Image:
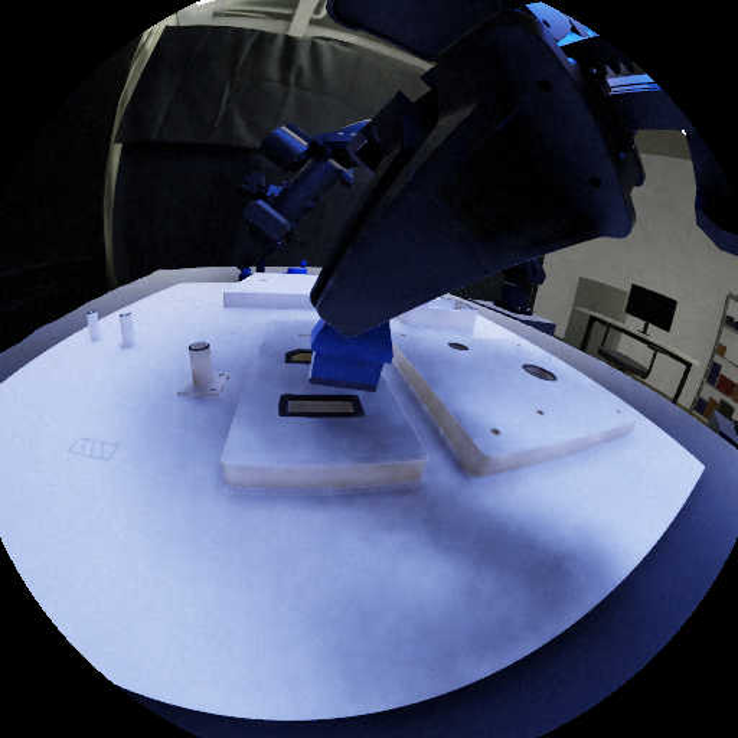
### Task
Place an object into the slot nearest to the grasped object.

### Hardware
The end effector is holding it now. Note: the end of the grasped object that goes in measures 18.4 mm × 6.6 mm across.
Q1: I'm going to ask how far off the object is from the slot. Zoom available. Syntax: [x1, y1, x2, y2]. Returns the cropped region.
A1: [240, 270, 430, 460]
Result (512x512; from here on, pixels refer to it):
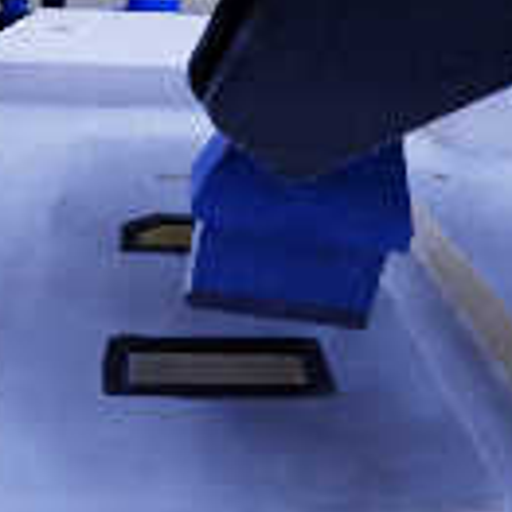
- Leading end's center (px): [274, 304]
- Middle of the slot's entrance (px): [216, 365]
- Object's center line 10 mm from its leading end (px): [295, 214]
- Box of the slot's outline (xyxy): [125, 345, 310, 384]
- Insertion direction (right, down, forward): [-0.13, 0.90, 0.41]
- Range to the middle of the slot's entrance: 8.3 cm
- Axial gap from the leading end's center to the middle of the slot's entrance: 8 mm
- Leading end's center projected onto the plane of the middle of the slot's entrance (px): [267, 371]

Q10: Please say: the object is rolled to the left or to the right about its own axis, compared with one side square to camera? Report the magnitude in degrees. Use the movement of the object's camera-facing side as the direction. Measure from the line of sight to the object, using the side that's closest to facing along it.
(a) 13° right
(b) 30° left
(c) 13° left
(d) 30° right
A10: a

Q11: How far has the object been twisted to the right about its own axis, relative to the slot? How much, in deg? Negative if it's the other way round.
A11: 0

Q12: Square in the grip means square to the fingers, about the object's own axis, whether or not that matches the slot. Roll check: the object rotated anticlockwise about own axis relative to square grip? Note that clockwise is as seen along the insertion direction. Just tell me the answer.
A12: No

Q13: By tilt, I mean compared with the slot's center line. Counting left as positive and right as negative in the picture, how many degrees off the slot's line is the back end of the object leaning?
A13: -7°

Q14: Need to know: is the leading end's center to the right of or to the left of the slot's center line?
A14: Right

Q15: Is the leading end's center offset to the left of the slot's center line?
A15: No

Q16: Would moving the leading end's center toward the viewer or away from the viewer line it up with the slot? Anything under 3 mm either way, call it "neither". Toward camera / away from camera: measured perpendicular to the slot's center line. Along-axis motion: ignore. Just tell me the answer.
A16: neither
